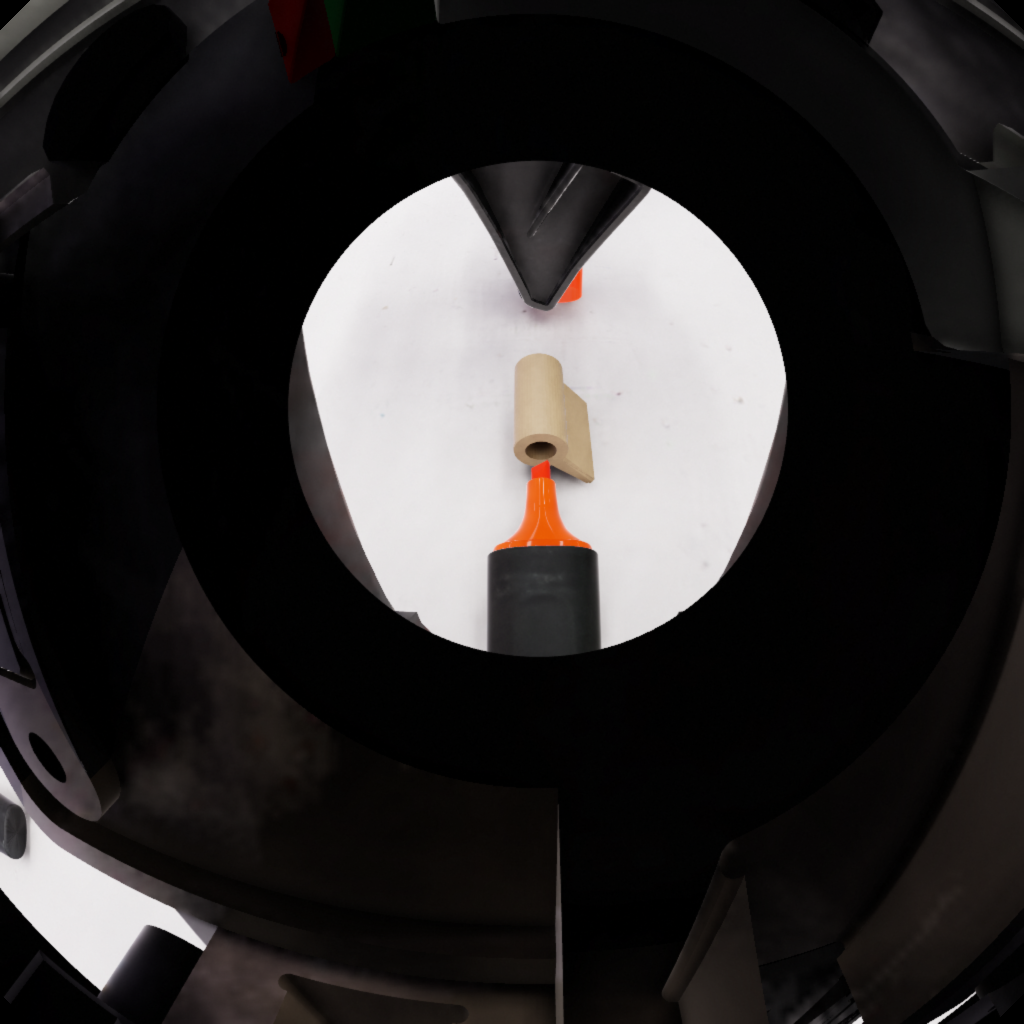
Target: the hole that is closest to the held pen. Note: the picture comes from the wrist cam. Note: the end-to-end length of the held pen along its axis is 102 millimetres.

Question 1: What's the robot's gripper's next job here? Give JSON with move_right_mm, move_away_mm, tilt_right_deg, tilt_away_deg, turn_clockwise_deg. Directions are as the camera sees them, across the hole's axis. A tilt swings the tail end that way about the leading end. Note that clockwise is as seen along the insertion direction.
{"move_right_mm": 0.0, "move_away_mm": 6.4, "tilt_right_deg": 0, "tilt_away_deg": -6, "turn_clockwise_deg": 0}

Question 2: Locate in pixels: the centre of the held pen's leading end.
(541, 462)

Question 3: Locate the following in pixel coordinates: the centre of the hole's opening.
(540, 450)

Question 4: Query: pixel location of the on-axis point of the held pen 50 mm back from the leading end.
(544, 645)

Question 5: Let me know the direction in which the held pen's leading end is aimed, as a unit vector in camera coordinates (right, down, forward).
[0.01, -0.91, 0.42]

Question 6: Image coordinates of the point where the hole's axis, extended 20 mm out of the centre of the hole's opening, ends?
(542, 508)

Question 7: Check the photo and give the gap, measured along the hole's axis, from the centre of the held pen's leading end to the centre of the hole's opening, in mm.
9 mm

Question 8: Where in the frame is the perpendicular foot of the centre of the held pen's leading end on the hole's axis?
(541, 475)

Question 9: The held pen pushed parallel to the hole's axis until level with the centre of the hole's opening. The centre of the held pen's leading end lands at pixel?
(540, 437)

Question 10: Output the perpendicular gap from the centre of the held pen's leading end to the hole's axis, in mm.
6 mm
